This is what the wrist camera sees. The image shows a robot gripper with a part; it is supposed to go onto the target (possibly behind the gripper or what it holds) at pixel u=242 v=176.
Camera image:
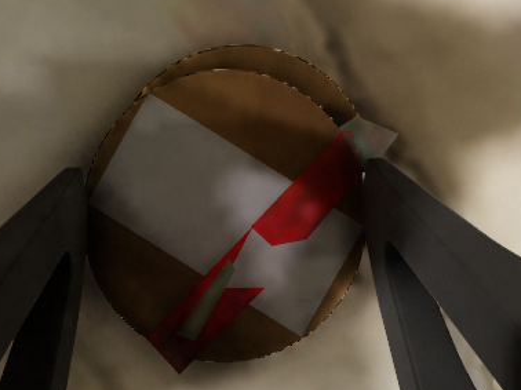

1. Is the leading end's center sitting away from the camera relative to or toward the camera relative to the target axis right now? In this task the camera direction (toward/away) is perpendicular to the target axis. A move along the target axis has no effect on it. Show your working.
Leading end at (225, 210), target at (242, 176)
Gap along the axis ≈ 7.3 mm
Pushed straight on, it lands at (224, 197)
Its miss has a component of 17.2 px away from the camera
Scale that way ≈ 4.66 px/mm
Offset = 17.2 / 4.66 = 3.7 mm
=> Away
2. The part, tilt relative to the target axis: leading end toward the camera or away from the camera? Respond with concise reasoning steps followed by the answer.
Leading end at (225, 210)
10 mm back along its center line: (227, 221)
If it were straight, that would be at (228, 230)
The difference has a component of 8.2 px toward the camera
At about 5.44 px/mm, that's 8.2 / 5.44 = 1.5 mm
Its rear end leans asin(1.5 / 10) = 9° that way, so its leading end points away from the camera
=> Away
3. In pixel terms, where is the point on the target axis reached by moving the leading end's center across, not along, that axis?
(245, 187)
